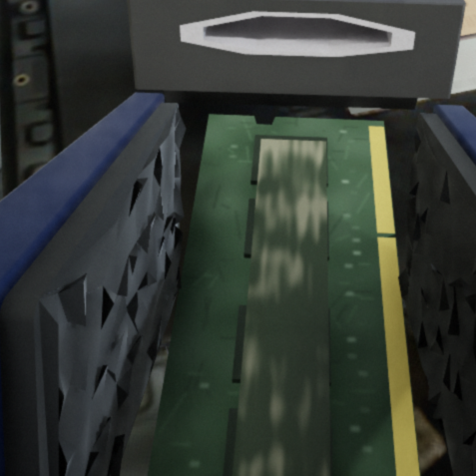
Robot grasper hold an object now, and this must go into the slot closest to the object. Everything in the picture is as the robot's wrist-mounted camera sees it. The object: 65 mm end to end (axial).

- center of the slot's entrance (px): [297, 34]
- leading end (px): [296, 119]
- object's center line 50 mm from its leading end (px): [286, 411]
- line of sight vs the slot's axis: 25°
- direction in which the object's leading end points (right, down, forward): [0.02, -0.66, 0.75]
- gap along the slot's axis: 13 mm
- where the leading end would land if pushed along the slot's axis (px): [296, 83]
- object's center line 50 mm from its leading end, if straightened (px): [296, 365]
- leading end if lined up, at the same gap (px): [297, 68]

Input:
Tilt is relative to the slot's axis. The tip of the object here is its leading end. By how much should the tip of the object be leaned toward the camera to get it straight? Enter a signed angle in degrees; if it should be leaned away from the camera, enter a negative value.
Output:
-10°

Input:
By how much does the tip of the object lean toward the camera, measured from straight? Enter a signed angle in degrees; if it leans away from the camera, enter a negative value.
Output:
10°

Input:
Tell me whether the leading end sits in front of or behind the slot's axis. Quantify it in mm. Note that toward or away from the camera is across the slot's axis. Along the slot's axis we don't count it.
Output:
behind, 10 mm

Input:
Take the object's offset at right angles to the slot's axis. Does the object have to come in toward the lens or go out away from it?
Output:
in

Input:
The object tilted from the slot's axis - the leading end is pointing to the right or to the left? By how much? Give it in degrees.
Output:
right, 1°

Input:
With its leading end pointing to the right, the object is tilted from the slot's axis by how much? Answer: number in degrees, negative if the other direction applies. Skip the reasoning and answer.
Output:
1
